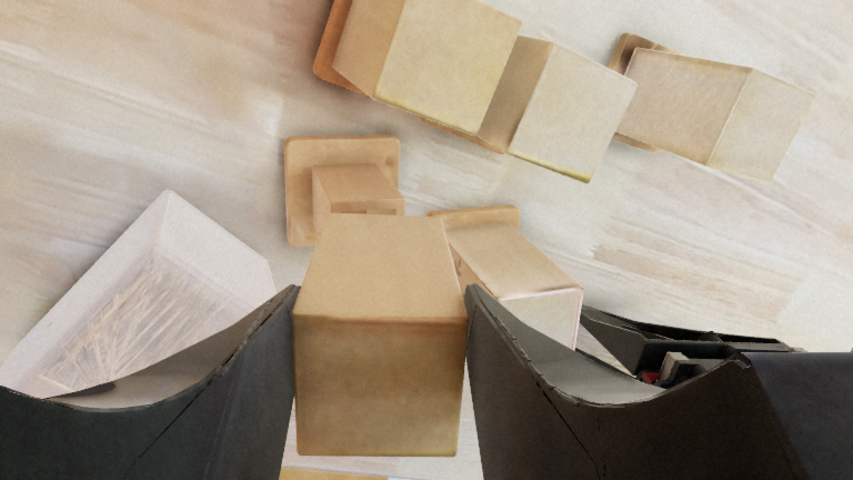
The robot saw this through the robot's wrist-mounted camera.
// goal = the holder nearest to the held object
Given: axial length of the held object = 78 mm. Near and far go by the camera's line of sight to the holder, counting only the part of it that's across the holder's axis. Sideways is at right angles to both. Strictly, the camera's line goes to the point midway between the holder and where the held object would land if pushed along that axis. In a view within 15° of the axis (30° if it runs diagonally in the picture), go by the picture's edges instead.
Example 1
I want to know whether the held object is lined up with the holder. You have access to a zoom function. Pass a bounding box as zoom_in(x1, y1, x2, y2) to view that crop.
zoom_in(230, 90, 580, 440)
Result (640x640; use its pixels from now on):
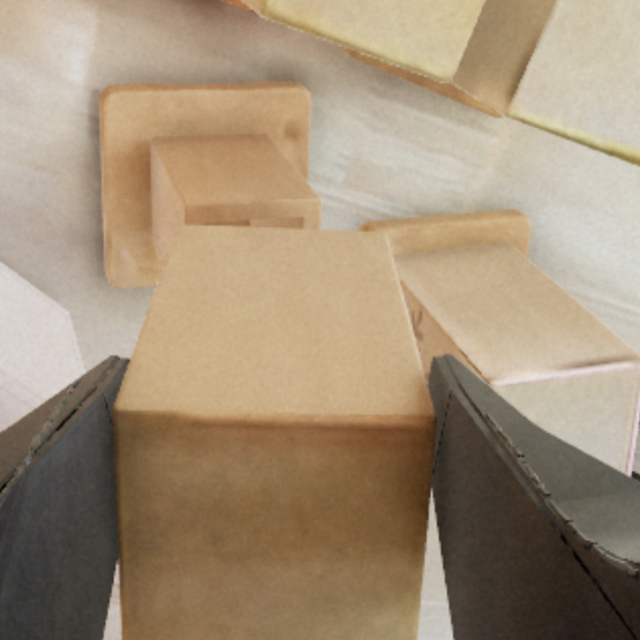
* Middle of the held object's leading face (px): (280,325)
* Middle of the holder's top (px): (253,265)
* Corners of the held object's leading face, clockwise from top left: (176,223), (388,230), (376,418), (178,414)
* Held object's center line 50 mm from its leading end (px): (277,447)
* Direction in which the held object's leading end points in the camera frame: [-0.06, -0.35, 0.93]
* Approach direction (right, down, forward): [-0.32, -0.40, 0.86]
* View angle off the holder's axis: 27°
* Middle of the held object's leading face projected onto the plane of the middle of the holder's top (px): (252,276)
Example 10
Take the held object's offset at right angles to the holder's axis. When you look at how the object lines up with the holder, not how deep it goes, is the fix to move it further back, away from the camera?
No
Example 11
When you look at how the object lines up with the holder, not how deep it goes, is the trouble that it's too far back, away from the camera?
Yes
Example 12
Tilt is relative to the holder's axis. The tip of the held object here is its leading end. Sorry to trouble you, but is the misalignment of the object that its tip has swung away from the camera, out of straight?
Yes
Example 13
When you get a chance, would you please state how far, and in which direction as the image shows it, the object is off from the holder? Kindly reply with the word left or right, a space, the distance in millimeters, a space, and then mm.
left 1 mm
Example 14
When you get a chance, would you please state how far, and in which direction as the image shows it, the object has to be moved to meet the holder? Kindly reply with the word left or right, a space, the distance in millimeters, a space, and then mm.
right 1 mm
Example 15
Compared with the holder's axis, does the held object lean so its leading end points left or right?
Right
